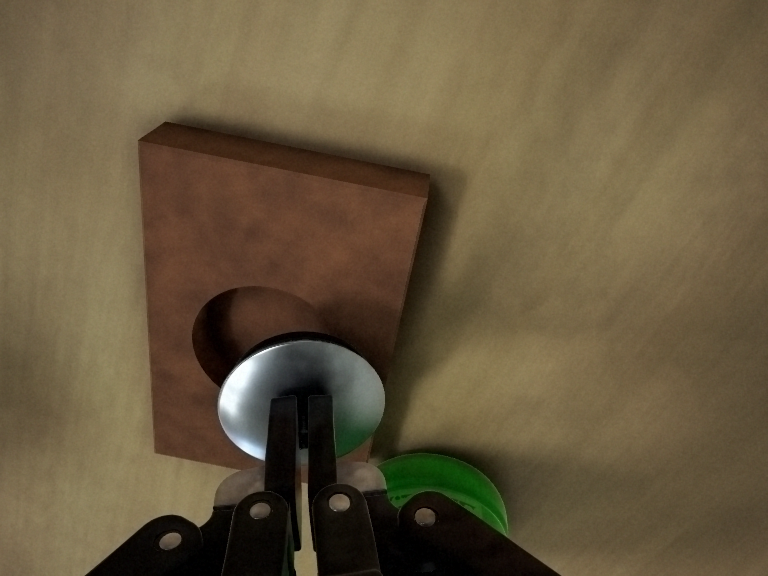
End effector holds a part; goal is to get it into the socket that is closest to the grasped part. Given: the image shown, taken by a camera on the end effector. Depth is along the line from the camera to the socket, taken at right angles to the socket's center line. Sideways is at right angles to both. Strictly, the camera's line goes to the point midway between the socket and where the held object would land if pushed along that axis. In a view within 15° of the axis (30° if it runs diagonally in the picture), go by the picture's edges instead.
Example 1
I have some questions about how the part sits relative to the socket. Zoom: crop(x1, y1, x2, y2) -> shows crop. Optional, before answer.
crop(50, 130, 490, 570)
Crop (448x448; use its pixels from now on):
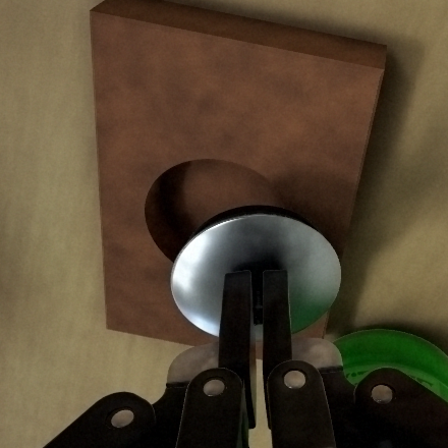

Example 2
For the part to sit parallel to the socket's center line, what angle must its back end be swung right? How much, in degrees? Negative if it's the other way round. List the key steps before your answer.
Leading end at (257, 264)
20 mm back along its center line: (258, 311)
If it were straight, that would be at (241, 311)
The difference has a component of 15.3 px right
At about 3.52 px/mm, that's 15.3 / 3.52 = 4.3 mm
Its back end leans asin(4.3 / 20) = 12° that way, so its leading end points left
Answer: -12

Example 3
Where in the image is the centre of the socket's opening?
(221, 225)

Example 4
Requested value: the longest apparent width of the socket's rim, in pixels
158

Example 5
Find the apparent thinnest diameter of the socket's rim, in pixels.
119

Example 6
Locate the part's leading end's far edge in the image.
(237, 316)

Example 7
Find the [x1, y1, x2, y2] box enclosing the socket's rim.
[144, 158, 298, 284]

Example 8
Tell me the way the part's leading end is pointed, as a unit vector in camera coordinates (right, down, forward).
[-0.13, -0.52, 0.84]

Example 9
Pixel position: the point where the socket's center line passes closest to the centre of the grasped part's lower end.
(208, 256)

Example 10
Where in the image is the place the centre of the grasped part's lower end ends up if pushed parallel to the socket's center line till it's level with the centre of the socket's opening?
(267, 233)

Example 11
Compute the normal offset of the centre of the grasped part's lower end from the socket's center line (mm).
15.6
